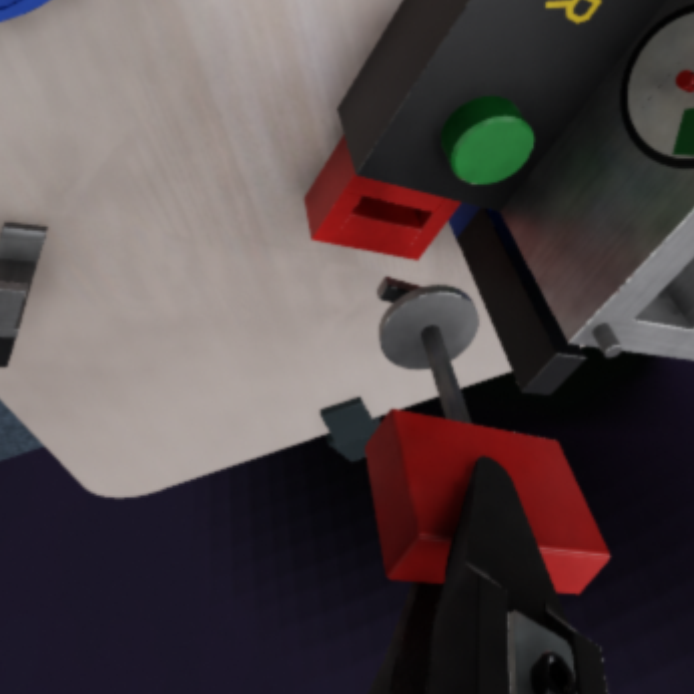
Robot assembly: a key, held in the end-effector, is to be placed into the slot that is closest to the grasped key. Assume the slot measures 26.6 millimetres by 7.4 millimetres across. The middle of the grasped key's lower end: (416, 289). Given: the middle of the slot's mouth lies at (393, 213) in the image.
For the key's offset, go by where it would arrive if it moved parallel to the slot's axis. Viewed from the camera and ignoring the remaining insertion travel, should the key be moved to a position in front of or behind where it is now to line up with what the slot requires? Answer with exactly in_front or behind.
behind
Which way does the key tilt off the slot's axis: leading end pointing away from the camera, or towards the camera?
away
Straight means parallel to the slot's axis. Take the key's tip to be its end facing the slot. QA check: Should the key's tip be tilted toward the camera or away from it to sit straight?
The tip should be tilted 9.5° toward the camera.
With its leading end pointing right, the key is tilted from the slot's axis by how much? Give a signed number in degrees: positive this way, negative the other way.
0.3
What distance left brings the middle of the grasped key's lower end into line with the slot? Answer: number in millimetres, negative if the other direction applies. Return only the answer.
-0.5
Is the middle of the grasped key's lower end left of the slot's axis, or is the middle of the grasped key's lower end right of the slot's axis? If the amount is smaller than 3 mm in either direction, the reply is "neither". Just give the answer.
neither
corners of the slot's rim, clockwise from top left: (363, 196), (433, 213), (421, 229), (352, 214)
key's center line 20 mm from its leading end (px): (435, 348)
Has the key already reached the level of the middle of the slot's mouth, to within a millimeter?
no
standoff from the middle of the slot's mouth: 33.6 mm
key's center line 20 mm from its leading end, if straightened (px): (438, 356)
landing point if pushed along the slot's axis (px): (387, 202)
